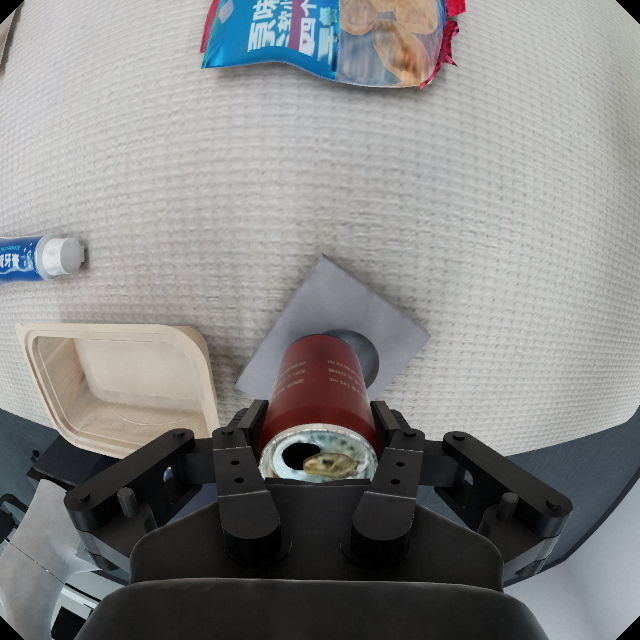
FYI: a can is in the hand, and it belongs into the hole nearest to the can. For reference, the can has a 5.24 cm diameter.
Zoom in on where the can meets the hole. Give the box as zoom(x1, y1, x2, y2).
zoom(140, 250, 430, 540)
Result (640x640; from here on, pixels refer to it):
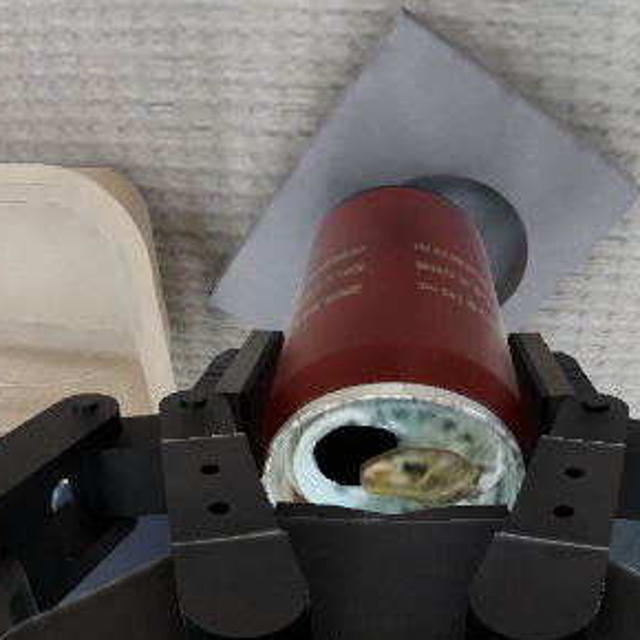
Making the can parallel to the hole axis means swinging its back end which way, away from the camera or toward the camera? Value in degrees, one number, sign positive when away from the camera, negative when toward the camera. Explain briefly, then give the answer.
If it were straight, the can would be seen about 31° from end-on
It's seen about 29° from end-on
Its back end leans 31 - 29 = 2° toward the camera, so its leading end points away from the camera
Answer: 2
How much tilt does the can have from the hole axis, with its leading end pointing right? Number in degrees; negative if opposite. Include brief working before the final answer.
Leading end at (396, 265)
50 mm back along its center line: (395, 369)
If it were straight, that would be at (398, 374)
The difference has a component of 2.2 px left
At about 4.36 px/mm, that's 2.2 / 4.36 = 0.5 mm
Its back end leans asin(0.5 / 50) = 1° that way, so its leading end points right
Answer: 1
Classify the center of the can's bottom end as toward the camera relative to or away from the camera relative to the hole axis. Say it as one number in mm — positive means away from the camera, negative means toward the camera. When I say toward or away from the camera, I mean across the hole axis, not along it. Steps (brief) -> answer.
Leading end at (396, 265), hole at (439, 258)
Gap along the axis ≈ 13.7 mm
Pushed straight in, it lands at (396, 243)
Its miss has a component of 17.5 px toward the camera
Scale that way ≈ 2.76 px/mm
Offset = 17.5 / 2.76 = 6.3 mm
Answer: -6.3
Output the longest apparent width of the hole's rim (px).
179 px
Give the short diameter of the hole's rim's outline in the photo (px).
155 px
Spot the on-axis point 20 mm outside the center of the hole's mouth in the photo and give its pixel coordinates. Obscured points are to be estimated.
(443, 292)
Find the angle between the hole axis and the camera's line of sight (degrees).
30 degrees
